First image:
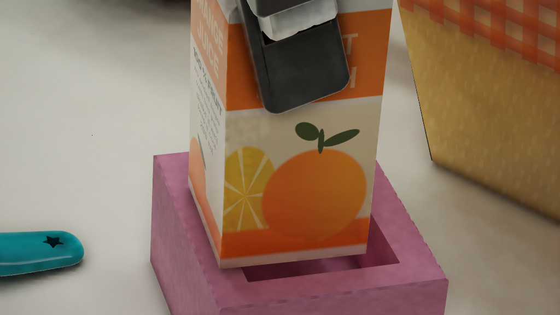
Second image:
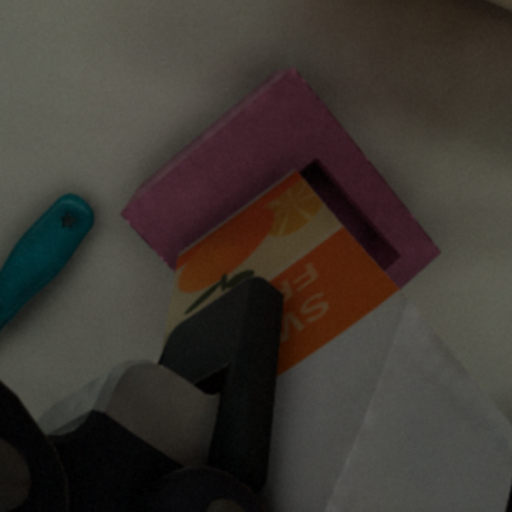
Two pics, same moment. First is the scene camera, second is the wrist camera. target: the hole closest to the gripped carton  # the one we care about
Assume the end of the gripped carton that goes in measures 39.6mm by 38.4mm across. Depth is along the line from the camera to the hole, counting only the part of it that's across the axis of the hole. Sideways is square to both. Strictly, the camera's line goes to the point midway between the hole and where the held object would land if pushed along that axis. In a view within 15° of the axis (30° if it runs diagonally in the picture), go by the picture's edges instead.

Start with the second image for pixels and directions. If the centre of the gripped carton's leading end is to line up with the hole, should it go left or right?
right
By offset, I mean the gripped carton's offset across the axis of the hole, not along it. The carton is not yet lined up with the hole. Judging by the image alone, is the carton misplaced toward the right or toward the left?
Toward the left
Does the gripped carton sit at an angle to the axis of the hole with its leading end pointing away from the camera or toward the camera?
toward
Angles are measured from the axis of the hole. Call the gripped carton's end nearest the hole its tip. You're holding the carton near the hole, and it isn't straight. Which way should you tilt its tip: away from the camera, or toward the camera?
away
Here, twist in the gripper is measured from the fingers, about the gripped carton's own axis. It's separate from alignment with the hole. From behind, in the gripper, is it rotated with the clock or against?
with
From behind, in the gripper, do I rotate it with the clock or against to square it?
against
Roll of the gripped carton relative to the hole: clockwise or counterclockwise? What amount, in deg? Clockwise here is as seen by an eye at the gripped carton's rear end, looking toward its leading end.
clockwise, 2°
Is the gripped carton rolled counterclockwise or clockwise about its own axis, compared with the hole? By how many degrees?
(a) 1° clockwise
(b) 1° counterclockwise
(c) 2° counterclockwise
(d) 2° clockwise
d
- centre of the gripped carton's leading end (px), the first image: [275, 217]
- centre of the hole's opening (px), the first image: [301, 227]
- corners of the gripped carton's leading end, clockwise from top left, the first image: [187, 183], [326, 169], [366, 254], [219, 270]
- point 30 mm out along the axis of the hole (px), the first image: [309, 132]
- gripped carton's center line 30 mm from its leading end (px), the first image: [282, 124]
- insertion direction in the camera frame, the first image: [-0.06, 0.83, 0.55]
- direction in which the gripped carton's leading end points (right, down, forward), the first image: [-0.06, 0.82, 0.57]
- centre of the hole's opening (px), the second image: [304, 256]
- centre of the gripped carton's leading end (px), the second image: [278, 261]
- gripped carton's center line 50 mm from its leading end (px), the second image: [318, 364]
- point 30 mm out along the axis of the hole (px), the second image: [329, 303]
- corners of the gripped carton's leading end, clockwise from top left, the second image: [178, 253], [294, 164], [372, 264], [265, 344]
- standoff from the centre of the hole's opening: 1.1 mm
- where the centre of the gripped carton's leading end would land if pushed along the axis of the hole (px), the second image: [278, 259]
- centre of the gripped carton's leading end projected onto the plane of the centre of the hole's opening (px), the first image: [274, 221]
